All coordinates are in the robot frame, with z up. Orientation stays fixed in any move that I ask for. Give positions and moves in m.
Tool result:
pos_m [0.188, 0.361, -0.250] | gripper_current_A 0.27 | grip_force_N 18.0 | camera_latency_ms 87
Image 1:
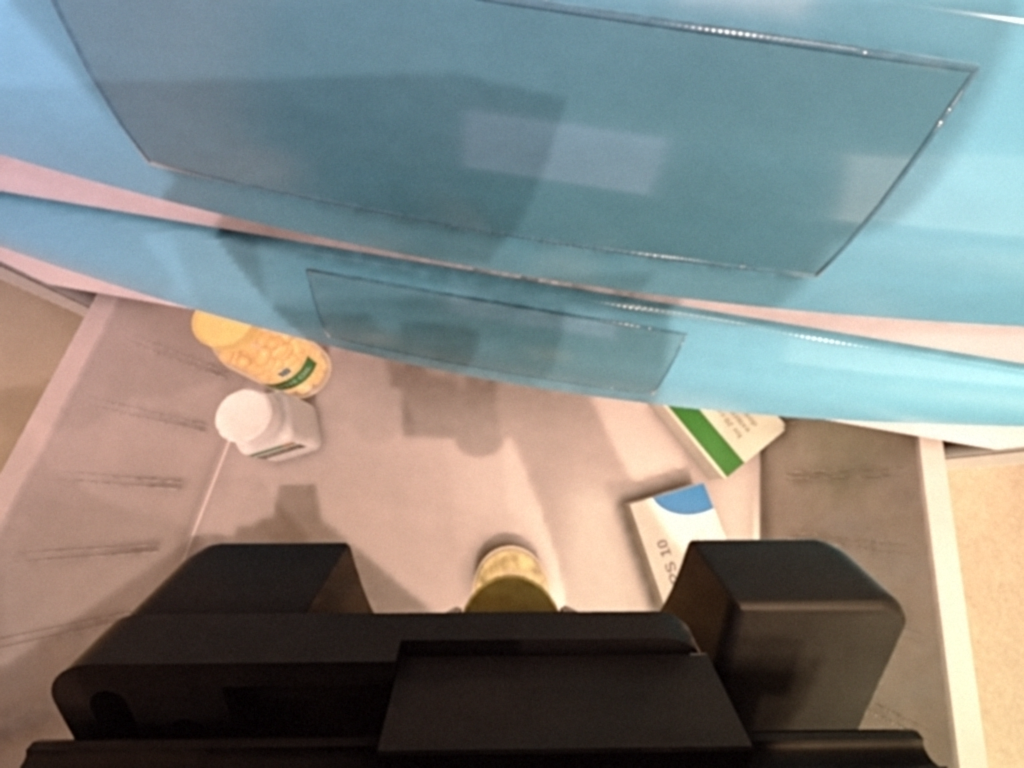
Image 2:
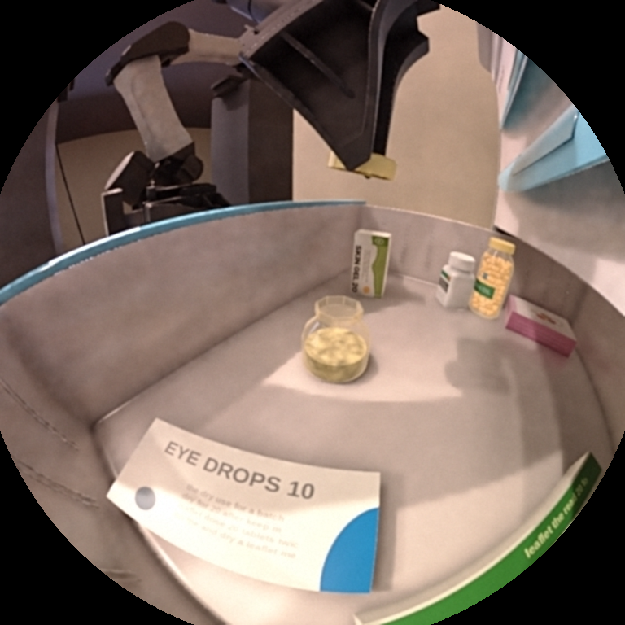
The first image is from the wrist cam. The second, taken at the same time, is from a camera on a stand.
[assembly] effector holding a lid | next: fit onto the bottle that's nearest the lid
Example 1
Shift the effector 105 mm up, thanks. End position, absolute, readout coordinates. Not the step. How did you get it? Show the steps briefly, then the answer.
Now at [0.188, 0.361, -0.250]
Move by [0.000, 0.000, 0.105]
x: 0.188 + 0.000 = 0.188
y: 0.361 + 0.000 = 0.361
z: -0.250 + 0.105 = -0.145
=> [0.188, 0.361, -0.145]
